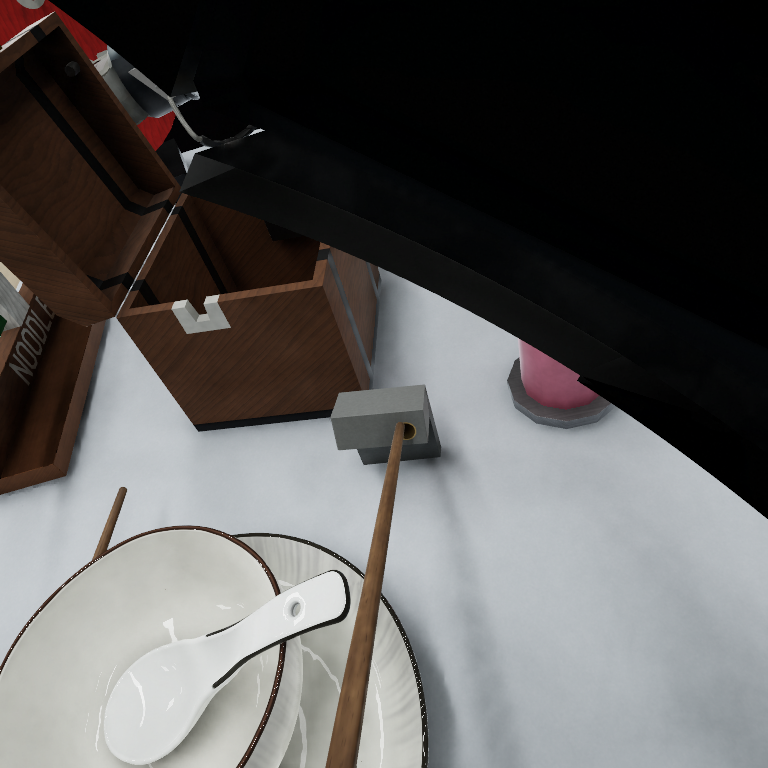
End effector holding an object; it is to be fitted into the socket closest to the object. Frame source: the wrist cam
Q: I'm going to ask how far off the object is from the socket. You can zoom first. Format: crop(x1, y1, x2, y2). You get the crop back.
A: crop(350, 390, 450, 490)
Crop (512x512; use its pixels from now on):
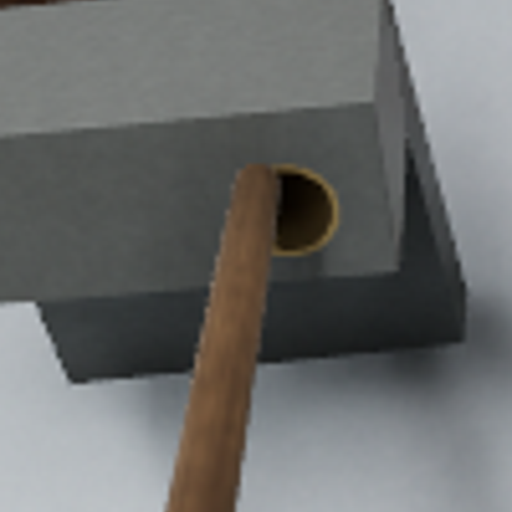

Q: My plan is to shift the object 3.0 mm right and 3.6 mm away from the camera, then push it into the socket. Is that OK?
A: Not yet. Tilt the object's tail end 3° away from the camera, pivoting on its leading end. Then make that move, and slide it straight in.

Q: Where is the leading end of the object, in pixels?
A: (258, 180)

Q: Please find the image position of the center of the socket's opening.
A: (286, 211)

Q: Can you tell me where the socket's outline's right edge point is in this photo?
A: (333, 217)

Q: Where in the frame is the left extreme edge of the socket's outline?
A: (240, 204)

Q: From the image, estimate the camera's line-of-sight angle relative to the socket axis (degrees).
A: 31

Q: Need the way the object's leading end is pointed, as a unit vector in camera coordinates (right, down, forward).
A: [0.11, -0.40, 0.91]

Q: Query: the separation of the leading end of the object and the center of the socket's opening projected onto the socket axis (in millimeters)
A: 1.2

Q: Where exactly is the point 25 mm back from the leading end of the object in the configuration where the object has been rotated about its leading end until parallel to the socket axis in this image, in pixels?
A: (237, 329)

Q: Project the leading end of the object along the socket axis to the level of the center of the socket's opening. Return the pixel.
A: (259, 173)

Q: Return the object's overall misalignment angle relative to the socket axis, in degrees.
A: 3
